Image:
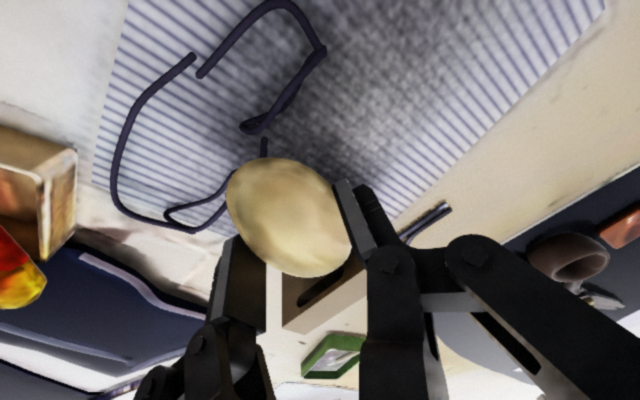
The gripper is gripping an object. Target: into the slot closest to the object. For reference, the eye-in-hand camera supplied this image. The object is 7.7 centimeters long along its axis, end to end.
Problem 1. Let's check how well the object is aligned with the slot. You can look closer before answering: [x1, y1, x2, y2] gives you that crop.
[140, 90, 450, 400]
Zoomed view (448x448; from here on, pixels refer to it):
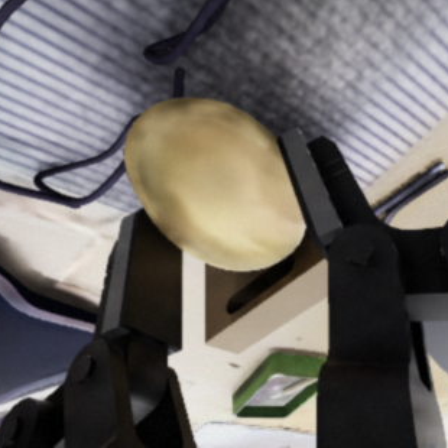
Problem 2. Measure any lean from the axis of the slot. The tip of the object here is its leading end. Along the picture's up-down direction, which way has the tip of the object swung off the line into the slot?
Downward
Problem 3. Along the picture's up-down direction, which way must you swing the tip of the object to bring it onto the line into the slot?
Upward
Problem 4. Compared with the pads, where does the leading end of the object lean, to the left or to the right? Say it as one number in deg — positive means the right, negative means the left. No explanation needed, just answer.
-6
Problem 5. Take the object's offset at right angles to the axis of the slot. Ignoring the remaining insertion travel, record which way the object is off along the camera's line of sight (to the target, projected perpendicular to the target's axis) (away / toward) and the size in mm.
Toward, 4.2 mm
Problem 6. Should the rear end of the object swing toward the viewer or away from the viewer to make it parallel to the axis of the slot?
away
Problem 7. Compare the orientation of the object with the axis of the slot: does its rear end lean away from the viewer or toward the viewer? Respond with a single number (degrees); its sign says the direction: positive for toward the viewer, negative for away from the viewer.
20
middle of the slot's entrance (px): (258, 285)
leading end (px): (270, 262)
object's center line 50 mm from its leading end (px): (210, 177)
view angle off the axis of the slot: 52°
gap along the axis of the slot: 0.24 cm
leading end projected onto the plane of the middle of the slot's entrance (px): (274, 264)
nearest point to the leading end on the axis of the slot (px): (253, 283)
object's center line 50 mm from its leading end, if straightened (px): (155, 207)
